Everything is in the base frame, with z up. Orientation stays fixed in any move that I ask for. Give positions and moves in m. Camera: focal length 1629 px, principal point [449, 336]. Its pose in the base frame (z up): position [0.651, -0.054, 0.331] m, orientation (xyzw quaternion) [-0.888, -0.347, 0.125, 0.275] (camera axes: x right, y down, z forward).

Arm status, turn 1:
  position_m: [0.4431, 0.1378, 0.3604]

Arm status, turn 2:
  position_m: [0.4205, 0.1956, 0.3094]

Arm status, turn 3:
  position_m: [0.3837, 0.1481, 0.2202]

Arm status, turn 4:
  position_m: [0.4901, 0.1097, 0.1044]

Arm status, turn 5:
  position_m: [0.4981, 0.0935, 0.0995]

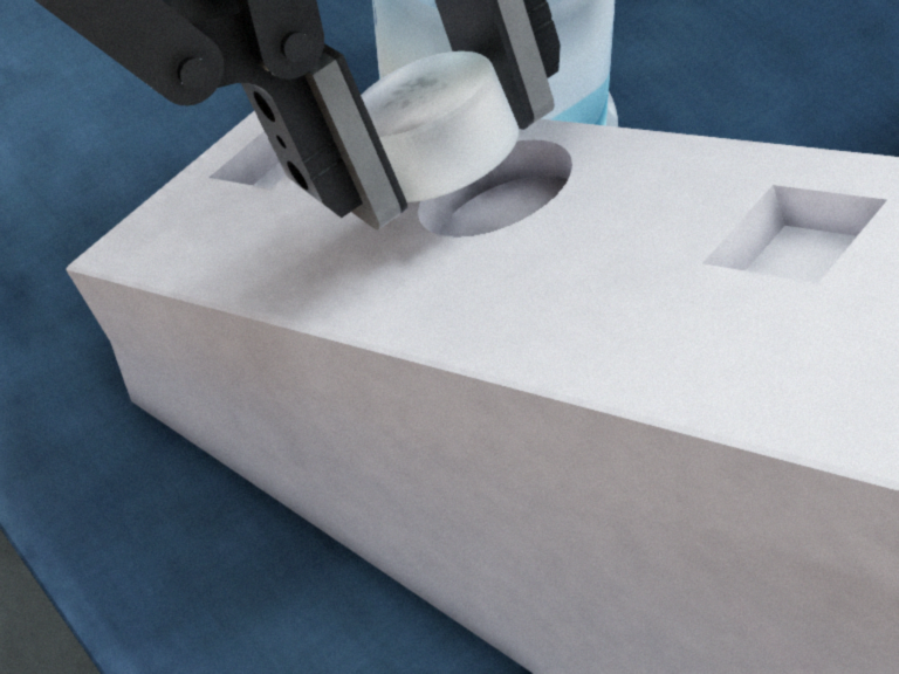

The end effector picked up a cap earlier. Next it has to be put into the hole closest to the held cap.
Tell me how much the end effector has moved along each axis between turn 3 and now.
[0.1144, -0.0546, -0.1207]
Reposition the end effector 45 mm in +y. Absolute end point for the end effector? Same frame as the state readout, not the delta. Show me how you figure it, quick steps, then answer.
Now at [0.4981, 0.0935, 0.0995]
Move by [0.0000, 0.0450, 0.0000]
x: 0.4981 + 0.0000 = 0.4981
y: 0.0935 + 0.0450 = 0.1385
z: 0.0995 + 0.0000 = 0.0995
=> [0.4981, 0.1385, 0.0995]
